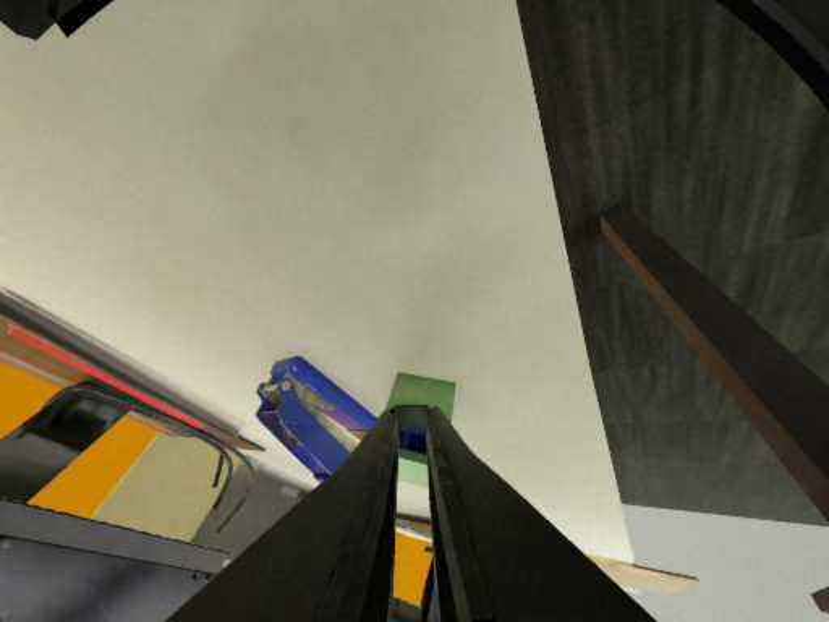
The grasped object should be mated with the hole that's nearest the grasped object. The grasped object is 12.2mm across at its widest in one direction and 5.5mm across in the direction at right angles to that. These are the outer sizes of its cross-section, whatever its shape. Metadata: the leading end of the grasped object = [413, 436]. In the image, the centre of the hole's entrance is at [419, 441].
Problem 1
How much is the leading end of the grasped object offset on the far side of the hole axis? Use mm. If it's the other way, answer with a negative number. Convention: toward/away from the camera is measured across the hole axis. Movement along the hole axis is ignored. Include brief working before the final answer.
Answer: Leading end at [413, 436], hole at [419, 441]
Gap along the axis ≈ 6.7 mm
Pushed straight in, it lands at [413, 442]
Its miss has a component of 0.2 px nearer to the camera
Scale that way ≈ 2.25 px/mm
Offset = 0.2 / 2.25 = 0.1 mm
Final answer: -0.1
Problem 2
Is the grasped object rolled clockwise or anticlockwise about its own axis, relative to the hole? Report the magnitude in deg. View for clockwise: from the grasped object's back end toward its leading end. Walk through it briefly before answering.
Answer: Across its leading end, its midline runs from [399, 436] to [426, 436]
Matched to the hole, that would run from [400, 433] to [426, 439]
So it's rolled about 13° anticlockwise
Final answer: 13 degrees anticlockwise
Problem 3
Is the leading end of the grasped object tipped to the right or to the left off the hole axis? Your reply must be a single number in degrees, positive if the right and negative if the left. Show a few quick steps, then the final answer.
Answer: Leading end at [413, 436]
30 mm back along its center line: [411, 416]
If it were straight, that would be at [410, 405]
The difference has a component of 0.9 px to the right
At about 2.72 px/mm, that's 0.9 / 2.72 = 0.3 mm
Its back end leans asin(0.3 / 30) = 1° that way, so its leading end points to the left
Final answer: -1
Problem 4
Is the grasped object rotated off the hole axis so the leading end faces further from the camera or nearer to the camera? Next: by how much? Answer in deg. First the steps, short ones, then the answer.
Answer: If it were straight, the grasped object would be seen about 20° from end-on
It's seen about 13° from end-on
Its back end leans 20 - 13 = 7° nearer to the camera, so its leading end points further from the camera
Final answer: 7 degrees further
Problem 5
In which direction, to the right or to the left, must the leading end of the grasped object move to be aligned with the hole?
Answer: right
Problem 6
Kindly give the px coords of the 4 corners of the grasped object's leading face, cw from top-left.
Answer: [400, 430], [426, 430], [426, 443], [399, 443]
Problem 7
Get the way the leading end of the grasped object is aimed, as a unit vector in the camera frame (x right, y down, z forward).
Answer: [0.01, 0.64, 0.77]
